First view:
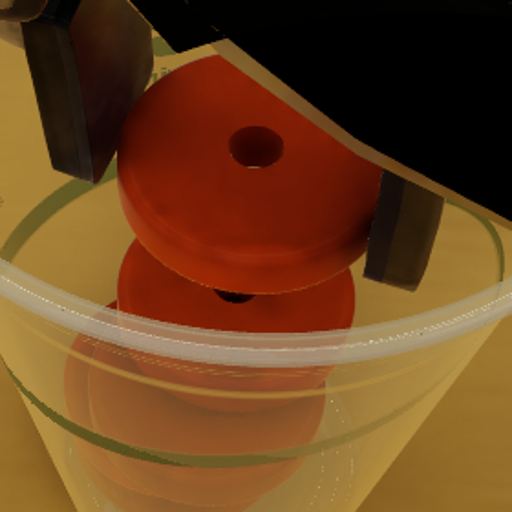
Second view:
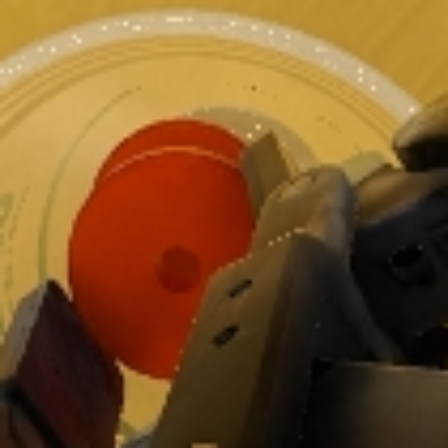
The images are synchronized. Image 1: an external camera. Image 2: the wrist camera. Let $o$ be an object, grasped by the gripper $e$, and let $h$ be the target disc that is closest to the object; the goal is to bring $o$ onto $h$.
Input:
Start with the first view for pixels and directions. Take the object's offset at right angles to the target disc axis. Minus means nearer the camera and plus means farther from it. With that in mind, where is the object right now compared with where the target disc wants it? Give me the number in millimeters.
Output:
-3.2 mm
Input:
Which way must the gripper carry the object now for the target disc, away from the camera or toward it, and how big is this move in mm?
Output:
Away from the camera, 3.2 mm.
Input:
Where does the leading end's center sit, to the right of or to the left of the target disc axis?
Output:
Right
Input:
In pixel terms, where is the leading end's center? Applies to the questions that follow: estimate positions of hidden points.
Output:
(252, 187)
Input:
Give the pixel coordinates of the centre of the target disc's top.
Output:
(236, 283)
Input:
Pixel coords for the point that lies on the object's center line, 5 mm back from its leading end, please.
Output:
(254, 165)
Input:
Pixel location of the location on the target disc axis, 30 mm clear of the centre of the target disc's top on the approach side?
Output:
(249, 162)
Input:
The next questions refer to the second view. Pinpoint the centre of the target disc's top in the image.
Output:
(181, 216)
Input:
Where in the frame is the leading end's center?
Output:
(183, 256)
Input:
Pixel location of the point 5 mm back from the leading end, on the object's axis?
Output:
(180, 263)
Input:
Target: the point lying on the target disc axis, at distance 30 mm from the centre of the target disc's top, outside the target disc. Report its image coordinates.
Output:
(164, 249)
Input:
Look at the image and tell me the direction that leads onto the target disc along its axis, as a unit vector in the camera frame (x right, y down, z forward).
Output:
[0.16, 0.01, 0.99]
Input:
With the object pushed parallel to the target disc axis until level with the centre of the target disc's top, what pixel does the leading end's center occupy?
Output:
(196, 224)
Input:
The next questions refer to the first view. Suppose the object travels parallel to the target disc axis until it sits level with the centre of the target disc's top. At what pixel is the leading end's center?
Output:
(239, 300)
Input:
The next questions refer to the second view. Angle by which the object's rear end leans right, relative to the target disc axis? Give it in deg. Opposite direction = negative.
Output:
0
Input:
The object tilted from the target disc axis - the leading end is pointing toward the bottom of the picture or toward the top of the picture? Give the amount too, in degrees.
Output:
Up, 1°
